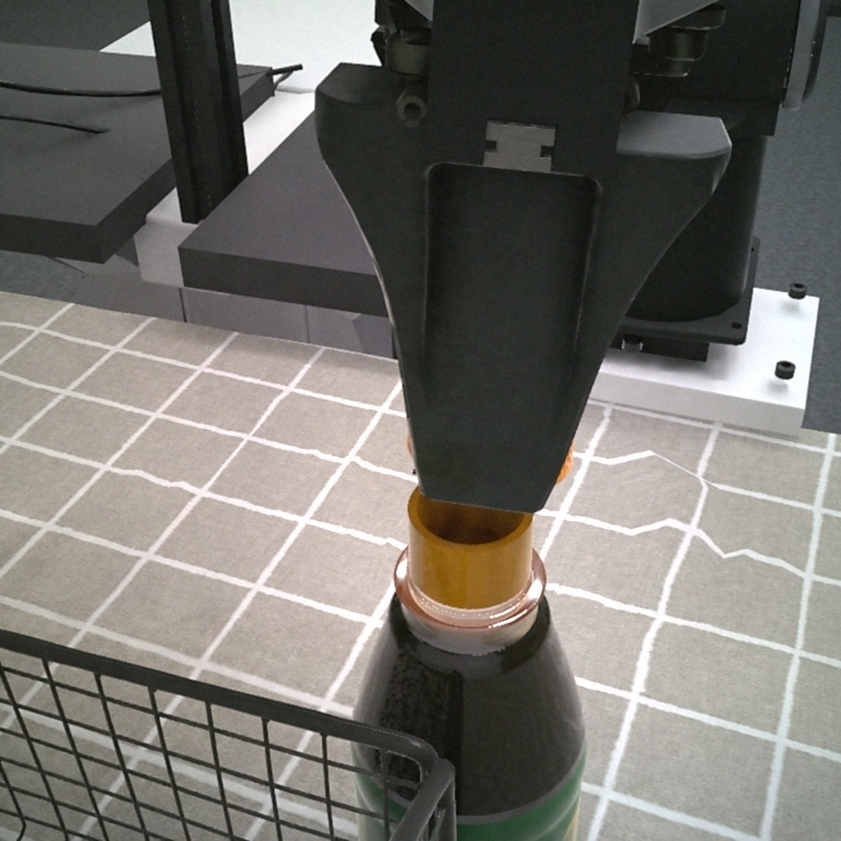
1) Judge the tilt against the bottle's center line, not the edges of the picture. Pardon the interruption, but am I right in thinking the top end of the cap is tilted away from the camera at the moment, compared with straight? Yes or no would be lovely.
Yes

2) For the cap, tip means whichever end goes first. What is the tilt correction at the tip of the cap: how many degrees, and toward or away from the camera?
5.3° away from the camera

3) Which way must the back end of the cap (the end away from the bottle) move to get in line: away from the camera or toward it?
Toward it

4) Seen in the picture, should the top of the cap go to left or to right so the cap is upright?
left

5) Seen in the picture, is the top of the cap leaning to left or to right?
right

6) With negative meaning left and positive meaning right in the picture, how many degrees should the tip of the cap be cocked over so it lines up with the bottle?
6.1°

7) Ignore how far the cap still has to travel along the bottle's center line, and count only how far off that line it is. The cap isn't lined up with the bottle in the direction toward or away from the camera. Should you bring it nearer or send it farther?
Nearer

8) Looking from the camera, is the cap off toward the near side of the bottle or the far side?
Far side

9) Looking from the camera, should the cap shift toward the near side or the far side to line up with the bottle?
Near side

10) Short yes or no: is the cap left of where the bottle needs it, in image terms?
No

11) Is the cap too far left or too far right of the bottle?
right

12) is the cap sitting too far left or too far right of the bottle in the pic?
too far right
